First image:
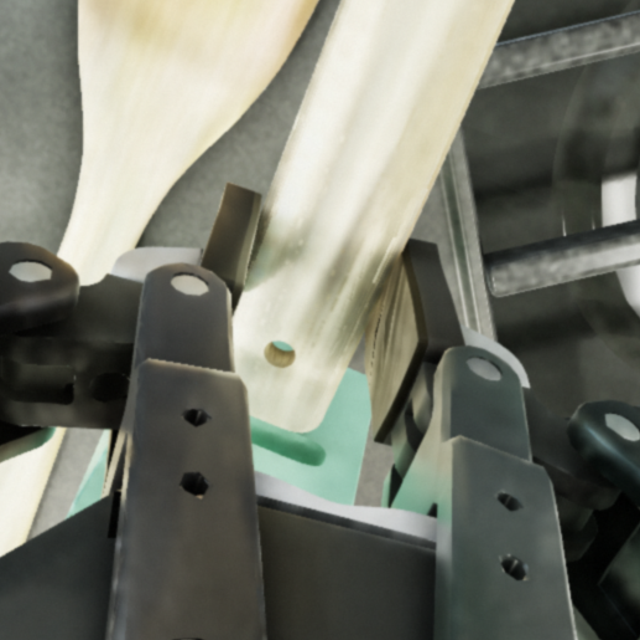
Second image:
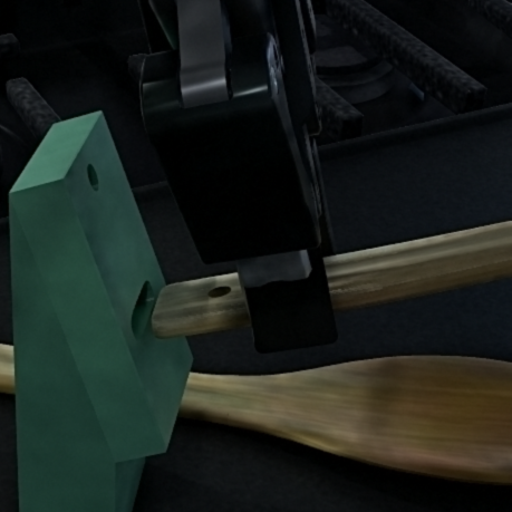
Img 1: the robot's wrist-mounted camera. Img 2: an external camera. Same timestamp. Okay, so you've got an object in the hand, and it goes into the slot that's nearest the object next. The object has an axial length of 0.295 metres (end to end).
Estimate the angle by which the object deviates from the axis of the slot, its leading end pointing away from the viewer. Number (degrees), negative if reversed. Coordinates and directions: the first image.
-1
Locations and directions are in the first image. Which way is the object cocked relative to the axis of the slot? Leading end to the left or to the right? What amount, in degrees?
Right, 1°
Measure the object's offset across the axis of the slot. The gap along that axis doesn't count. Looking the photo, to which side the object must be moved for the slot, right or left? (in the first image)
Right
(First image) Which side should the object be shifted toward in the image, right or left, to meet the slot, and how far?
Right, 3.5 mm
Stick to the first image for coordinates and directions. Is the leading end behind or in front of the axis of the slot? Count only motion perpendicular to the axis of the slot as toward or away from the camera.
Behind
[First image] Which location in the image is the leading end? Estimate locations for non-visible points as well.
x=257, y=408
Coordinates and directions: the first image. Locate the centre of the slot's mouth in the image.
x=264, y=434
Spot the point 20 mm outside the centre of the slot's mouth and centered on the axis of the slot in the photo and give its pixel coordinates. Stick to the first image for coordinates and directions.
x=293, y=368
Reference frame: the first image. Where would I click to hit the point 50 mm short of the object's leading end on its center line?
x=335, y=216
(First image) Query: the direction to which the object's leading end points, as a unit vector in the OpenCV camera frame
[-0.30, 0.77, 0.56]
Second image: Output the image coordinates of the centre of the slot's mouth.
x=142, y=309
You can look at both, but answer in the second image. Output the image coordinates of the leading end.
x=158, y=312
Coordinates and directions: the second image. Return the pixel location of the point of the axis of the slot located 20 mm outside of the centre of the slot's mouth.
x=213, y=292
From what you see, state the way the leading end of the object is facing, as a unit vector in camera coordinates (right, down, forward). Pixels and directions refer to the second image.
[-0.93, 0.23, 0.30]
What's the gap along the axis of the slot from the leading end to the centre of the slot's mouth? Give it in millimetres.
2.7 mm
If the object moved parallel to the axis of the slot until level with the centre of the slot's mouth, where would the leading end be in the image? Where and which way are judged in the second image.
x=148, y=314
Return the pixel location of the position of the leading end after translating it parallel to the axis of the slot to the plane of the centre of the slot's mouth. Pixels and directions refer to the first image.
x=253, y=417
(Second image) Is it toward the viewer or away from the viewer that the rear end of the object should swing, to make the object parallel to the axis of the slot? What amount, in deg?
Toward, 1°
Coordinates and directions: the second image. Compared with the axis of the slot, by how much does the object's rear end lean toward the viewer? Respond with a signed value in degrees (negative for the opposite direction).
-1
